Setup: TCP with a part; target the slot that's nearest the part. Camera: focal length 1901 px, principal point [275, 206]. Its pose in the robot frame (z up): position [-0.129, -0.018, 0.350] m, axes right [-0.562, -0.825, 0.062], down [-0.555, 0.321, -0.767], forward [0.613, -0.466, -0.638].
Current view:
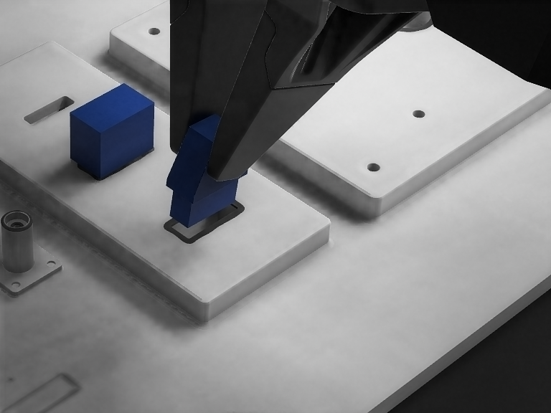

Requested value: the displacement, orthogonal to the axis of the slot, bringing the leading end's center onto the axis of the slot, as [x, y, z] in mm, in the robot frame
[7.6, -6.0, 0.0]

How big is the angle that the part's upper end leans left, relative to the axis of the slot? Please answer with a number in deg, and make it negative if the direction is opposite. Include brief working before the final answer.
Leading end at [202, 208]
20 mm back along its center line: [211, 148]
If it were straight, that would be at [205, 149]
The difference has a component of 6.5 px right
At about 3.86 px/mm, that's 6.5 / 3.86 = 1.7 mm
Its upper end leans asin(1.7 / 20) = 5° that way, so its leading end points left
Answer: -5

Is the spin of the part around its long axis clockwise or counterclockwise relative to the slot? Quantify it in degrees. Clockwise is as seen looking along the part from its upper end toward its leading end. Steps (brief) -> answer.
Across its leading end, its midline runs from [193, 202] to [211, 214]
Matched to the slot, that would run from [193, 202] to [211, 215]
So it's rolled about 2° counterclockwise
Answer: Counterclockwise, 2 deg

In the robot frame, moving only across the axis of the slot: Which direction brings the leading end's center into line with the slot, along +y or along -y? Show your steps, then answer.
Move right ≈ 0.7 mm, along [-0.57, -0.83, 0.00]
Move farther from the camera ≈ 9.7 mm, along [0.83, -0.57, 0.00]
y: 0.7 × -0.83 + 9.7 × -0.57 = -6.1 mm
Answer: -y

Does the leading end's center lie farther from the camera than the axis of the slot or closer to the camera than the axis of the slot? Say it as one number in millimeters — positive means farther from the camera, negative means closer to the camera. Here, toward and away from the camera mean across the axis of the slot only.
-9.7

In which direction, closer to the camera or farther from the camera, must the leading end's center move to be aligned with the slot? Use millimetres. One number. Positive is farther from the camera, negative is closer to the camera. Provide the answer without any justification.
+9.7

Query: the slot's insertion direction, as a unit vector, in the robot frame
[0.00, 0.00, -1.00]

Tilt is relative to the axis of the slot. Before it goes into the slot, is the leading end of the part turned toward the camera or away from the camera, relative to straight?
toward

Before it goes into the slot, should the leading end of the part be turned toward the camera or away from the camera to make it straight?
away
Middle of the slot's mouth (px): [204, 217]
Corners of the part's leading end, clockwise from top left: [169, 215], [216, 189], [234, 201], [187, 228]
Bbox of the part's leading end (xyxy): [169, 189, 234, 228]
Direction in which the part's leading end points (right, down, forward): [-0.15, 0.78, 0.60]
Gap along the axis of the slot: 11.0 mm
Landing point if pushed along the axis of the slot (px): [200, 239]
